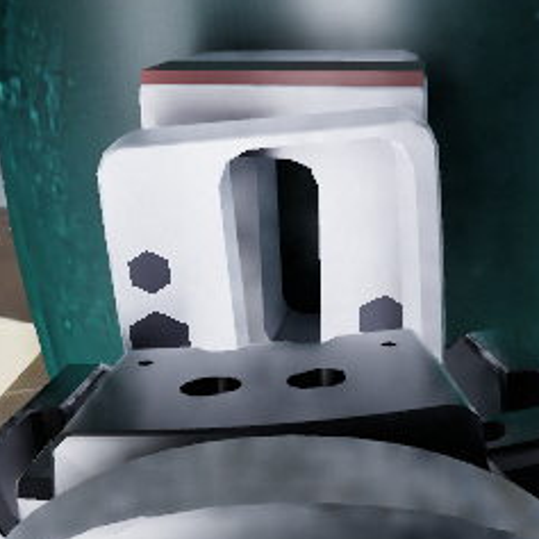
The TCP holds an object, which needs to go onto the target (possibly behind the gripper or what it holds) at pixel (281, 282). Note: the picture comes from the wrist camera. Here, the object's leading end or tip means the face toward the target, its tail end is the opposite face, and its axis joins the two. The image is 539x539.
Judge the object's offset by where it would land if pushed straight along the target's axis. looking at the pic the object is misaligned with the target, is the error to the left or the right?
to the right
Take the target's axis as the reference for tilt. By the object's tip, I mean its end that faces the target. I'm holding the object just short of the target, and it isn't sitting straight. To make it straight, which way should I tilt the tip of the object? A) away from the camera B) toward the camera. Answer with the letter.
B
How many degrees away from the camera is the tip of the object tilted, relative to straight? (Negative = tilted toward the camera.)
9°
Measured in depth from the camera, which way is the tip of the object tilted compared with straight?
Away from the camera
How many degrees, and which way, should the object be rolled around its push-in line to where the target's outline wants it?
4° clockwise.
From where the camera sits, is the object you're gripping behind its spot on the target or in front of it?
Behind
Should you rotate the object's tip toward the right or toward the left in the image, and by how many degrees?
Toward the right, 11°
